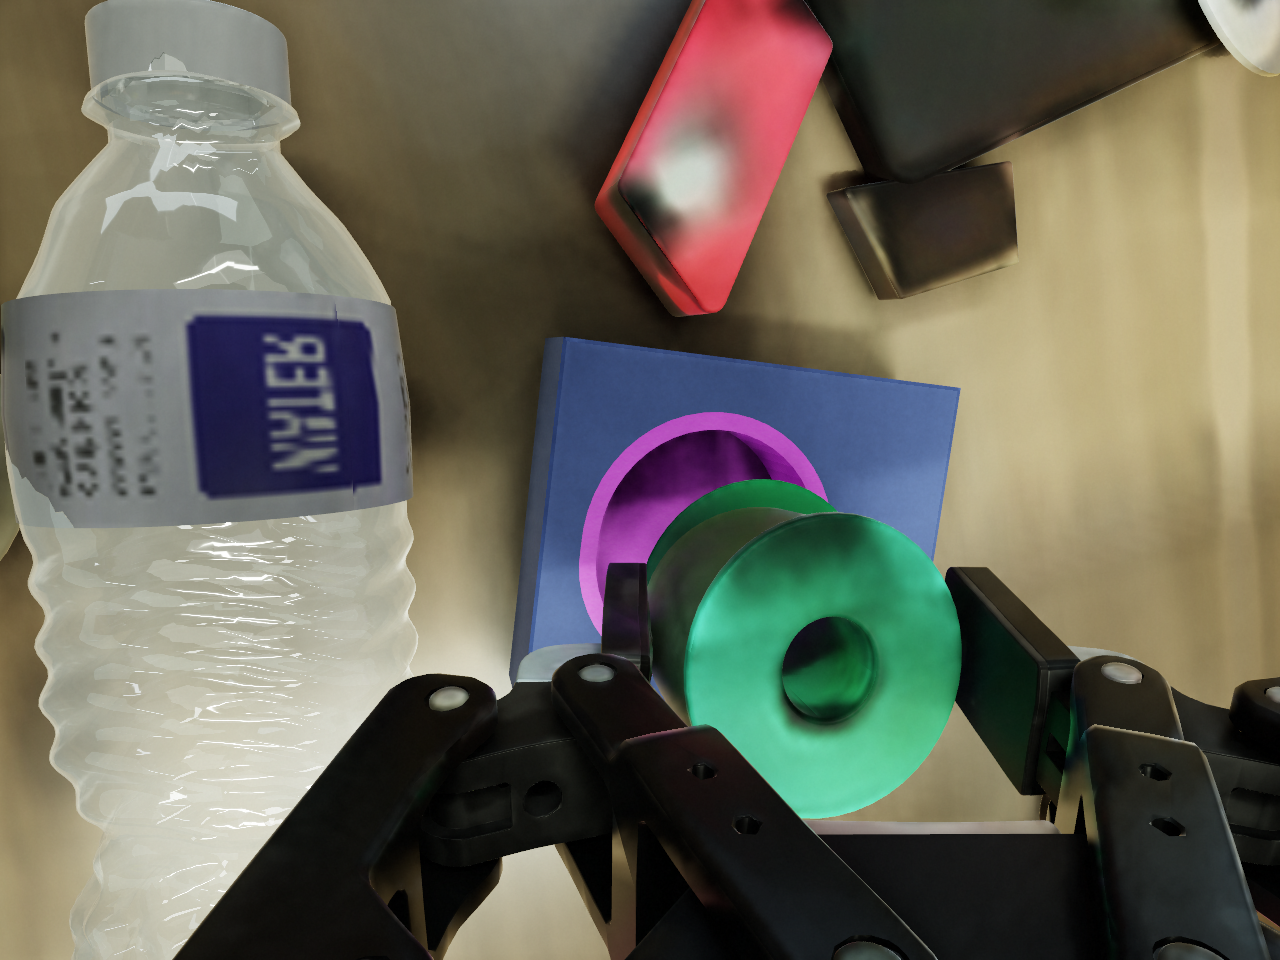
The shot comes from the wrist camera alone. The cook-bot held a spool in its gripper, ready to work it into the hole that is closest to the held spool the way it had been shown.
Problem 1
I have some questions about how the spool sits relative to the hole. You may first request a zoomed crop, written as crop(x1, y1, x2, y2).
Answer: crop(420, 370, 930, 880)
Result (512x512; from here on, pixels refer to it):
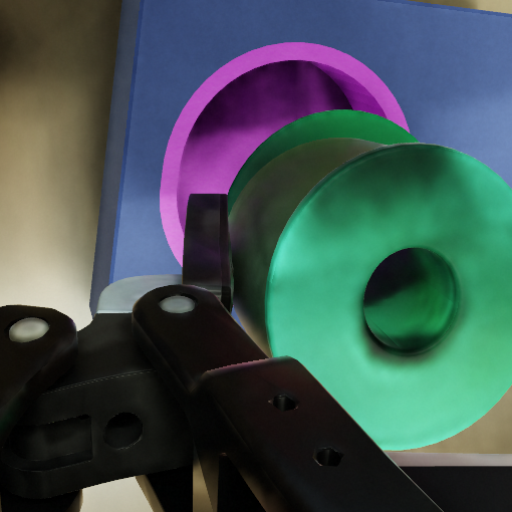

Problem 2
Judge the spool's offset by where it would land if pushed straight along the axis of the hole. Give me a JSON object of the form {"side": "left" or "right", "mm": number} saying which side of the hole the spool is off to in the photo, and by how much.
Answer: {"side": "right", "mm": 3.7}

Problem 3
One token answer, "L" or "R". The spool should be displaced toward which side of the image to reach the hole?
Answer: L

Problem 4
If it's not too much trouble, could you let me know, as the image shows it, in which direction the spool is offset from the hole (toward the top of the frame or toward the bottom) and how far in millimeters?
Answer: Toward the bottom of the frame, 7.2 mm

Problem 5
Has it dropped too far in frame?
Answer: Yes

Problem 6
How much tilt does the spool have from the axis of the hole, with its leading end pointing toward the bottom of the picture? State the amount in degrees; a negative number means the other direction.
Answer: 0

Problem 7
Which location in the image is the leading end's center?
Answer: (336, 235)

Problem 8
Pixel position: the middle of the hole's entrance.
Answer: (290, 180)

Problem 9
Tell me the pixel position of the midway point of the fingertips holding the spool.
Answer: (373, 235)

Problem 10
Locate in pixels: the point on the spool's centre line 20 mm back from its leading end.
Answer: (375, 265)

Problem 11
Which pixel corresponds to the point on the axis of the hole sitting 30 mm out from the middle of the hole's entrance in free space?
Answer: (339, 215)

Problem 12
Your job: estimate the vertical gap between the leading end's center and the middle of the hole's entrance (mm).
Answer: 18.4

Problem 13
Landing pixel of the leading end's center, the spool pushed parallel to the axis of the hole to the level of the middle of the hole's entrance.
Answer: (307, 213)

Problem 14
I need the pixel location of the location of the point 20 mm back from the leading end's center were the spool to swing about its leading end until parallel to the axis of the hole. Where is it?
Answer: (375, 265)
